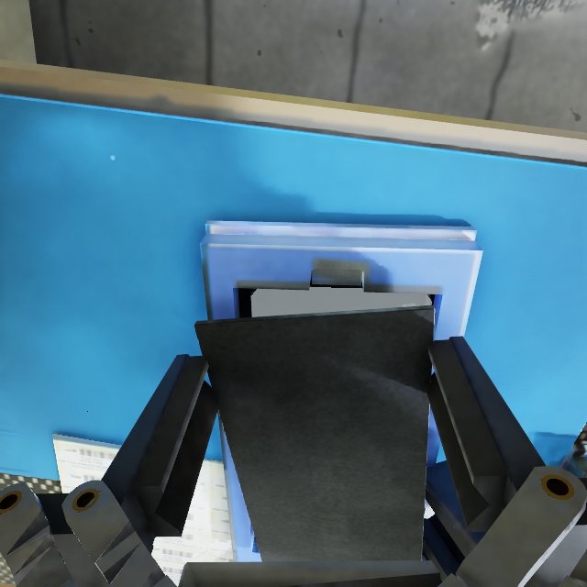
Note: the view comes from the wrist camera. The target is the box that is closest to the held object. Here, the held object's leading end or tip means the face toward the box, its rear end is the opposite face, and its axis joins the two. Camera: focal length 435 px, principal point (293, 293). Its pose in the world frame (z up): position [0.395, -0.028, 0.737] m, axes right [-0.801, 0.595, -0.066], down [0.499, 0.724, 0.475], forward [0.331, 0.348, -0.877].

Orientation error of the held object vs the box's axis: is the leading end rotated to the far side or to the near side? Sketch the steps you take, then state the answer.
If it were straight, the held object would be seen about 51° from end-on
It's seen about 54° from end-on
Its rear end leans 54 - 51 = 3° to the far side, so its leading end points to the near side
=> Near side
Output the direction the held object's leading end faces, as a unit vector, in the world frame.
[-0.02, -0.04, -1.00]
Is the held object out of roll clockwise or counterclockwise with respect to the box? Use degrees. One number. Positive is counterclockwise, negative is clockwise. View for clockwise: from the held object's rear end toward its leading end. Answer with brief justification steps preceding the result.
Across its leading end, its midline runs from (240, 482) to (425, 477)
Matched to the box, that would run from (239, 475) to (424, 484)
So it's rolled about 7° counterclockwise
=> +7
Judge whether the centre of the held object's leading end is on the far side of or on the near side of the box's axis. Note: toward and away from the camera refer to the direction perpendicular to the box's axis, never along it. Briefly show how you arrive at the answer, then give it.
Leading end at (330, 479), box at (327, 446)
Gap along the axis ≈ 22.1 mm
Pushed straight in, it lands at (330, 440)
Its miss has a component of 6.3 px to the near side
Scale that way ≈ 1.5 px/mm
Offset = 6.3 / 1.5 = 4.2 mm
=> Near side
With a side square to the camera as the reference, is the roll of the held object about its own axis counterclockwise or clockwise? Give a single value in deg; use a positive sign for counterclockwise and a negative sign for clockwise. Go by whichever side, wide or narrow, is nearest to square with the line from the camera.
+4
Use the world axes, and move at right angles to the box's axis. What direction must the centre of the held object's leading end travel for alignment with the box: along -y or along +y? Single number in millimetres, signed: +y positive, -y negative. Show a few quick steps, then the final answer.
Move right ≈ -1.1 mm, along [-0.83, 0.56, 0.00]
Move to the far side ≈ 4.2 mm, along [0.56, 0.83, 0.00]
y: -1.1 × 0.56 + 4.2 × 0.83 = 2.9 mm
=> +2.9
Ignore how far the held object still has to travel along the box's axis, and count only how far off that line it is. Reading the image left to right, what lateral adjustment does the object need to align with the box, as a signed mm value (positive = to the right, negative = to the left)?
-1.1 mm
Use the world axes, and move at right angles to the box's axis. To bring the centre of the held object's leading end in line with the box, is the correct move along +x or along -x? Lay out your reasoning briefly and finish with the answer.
Move right ≈ -1.1 mm, along [-0.83, 0.56, 0.00]
Move to the far side ≈ 4.2 mm, along [0.56, 0.83, 0.00]
x: -1.1 × -0.83 + 4.2 × 0.56 = 3.3 mm
=> +x
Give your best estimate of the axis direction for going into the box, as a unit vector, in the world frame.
[0.00, 0.00, -1.00]
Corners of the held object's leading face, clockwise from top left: (194, 321), (434, 304), (419, 583), (269, 583)
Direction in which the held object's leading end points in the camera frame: [0.06, -0.51, 0.86]
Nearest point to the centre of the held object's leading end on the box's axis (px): (328, 486)
